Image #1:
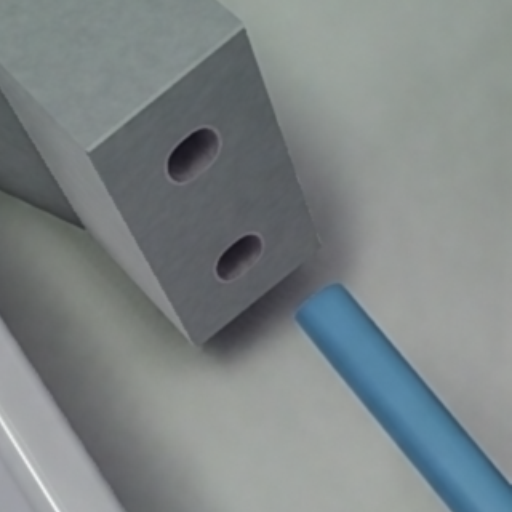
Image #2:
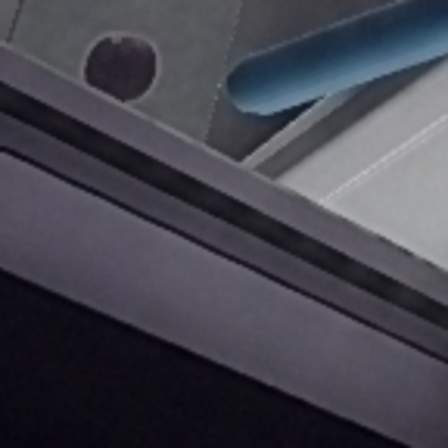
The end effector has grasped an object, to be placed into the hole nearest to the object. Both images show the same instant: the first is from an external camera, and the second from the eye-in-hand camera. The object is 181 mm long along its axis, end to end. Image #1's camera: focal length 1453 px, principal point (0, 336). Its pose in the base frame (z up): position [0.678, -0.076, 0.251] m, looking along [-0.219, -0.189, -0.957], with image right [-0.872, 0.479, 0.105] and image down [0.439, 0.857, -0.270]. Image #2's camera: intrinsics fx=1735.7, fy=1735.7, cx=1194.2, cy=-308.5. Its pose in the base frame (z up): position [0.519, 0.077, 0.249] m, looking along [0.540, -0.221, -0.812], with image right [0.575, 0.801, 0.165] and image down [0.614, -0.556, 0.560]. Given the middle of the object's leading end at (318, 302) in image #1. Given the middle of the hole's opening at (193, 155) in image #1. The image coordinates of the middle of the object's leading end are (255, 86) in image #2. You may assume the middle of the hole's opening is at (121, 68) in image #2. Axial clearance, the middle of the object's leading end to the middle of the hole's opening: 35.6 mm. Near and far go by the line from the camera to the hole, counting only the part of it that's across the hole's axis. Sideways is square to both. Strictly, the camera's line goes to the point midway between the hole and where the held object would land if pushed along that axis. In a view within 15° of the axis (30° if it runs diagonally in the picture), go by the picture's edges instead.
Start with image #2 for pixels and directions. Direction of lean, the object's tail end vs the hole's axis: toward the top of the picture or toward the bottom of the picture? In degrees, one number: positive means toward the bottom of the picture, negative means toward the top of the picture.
0
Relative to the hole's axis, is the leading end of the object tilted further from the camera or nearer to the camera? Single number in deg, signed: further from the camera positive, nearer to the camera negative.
-6
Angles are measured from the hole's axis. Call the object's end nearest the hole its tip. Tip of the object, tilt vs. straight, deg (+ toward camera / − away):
6°
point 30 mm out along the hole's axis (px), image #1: (325, 282)
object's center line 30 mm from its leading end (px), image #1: (466, 482)
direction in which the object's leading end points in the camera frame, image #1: [-0.47, -0.71, 0.52]
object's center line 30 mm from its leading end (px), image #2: (396, 36)
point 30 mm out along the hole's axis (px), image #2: (217, 29)
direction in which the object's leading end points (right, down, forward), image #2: [-0.82, 0.31, 0.48]
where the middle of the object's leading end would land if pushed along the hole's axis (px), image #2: (138, 127)
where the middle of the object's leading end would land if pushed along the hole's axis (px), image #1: (157, 145)
